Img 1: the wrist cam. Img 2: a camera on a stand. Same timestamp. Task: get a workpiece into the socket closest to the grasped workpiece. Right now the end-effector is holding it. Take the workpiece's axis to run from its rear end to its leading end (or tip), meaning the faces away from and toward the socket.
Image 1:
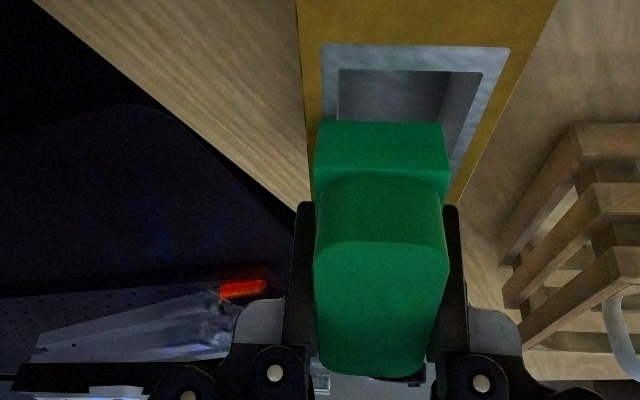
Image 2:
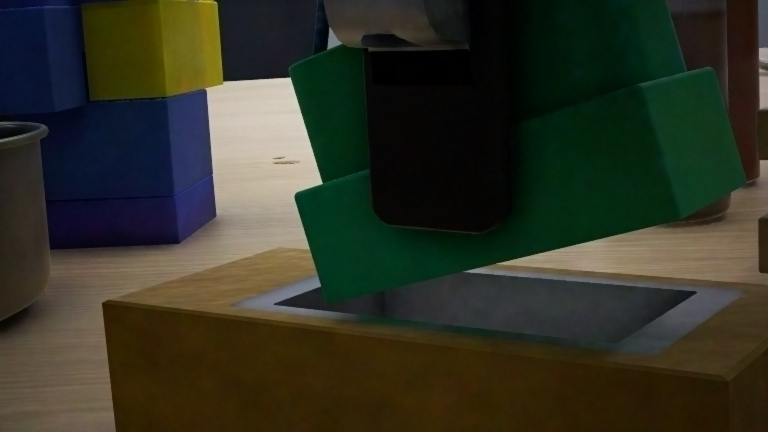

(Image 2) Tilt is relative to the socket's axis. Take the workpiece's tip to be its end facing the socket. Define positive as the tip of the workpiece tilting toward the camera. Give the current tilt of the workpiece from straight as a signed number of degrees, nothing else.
7

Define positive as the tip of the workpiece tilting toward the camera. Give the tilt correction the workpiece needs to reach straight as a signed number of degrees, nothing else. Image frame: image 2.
-7

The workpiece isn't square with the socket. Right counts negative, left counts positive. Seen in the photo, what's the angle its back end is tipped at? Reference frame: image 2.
14°

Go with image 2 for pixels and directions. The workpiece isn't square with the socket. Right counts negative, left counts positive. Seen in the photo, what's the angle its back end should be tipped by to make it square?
-14°

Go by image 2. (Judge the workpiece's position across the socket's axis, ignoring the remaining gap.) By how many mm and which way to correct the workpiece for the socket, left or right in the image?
8.8 mm left

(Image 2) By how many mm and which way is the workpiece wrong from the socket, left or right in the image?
8.8 mm right

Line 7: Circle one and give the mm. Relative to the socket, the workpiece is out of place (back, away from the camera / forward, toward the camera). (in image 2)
Forward, toward the camera, 10.4 mm

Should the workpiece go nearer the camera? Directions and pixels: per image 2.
No

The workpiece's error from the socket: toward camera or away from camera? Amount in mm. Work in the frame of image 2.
Toward camera, 10.4 mm.
